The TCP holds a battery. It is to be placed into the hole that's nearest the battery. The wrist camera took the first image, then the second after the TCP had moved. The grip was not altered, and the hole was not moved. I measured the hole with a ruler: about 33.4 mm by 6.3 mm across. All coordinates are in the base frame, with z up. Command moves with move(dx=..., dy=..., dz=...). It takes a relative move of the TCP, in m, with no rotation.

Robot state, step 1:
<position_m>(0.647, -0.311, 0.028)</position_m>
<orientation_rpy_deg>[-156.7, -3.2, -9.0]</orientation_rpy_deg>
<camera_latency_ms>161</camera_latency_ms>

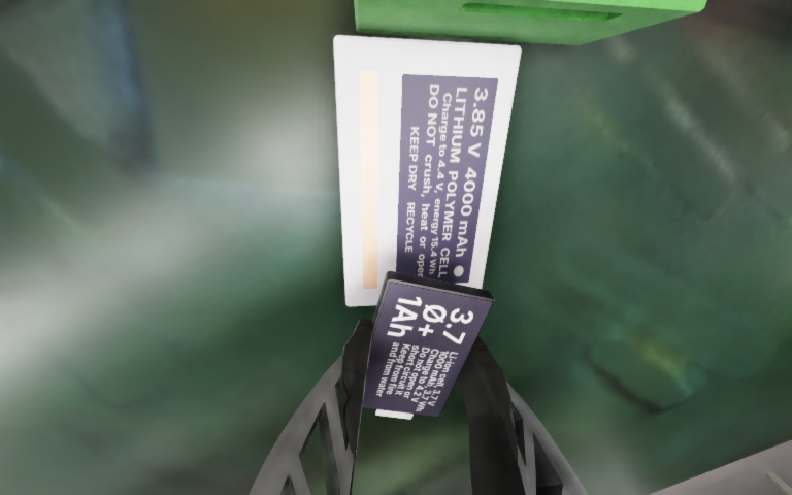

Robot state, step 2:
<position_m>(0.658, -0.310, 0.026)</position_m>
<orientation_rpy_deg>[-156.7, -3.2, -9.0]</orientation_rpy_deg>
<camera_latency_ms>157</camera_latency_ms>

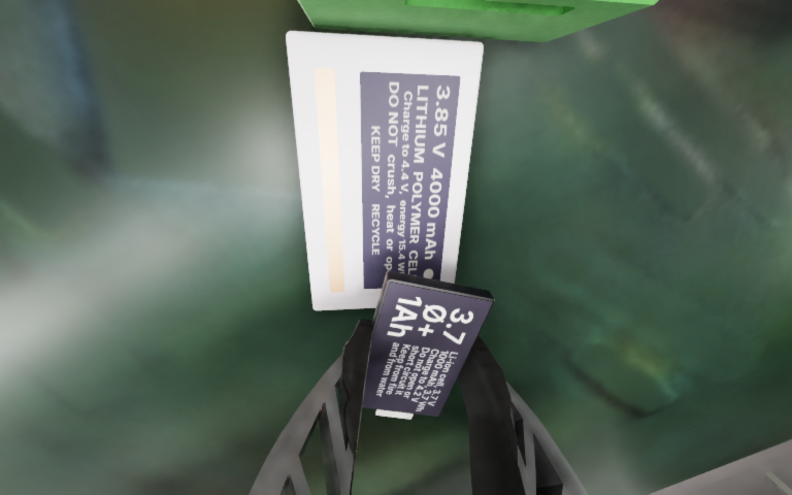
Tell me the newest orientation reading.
[-156.7, -3.2, -9.0]
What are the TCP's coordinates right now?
(0.658, -0.310, 0.026)
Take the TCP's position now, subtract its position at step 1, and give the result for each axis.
(0.011, 0.001, -0.002)
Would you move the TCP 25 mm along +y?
move(dx=0.000, dy=0.025, dz=0.000)
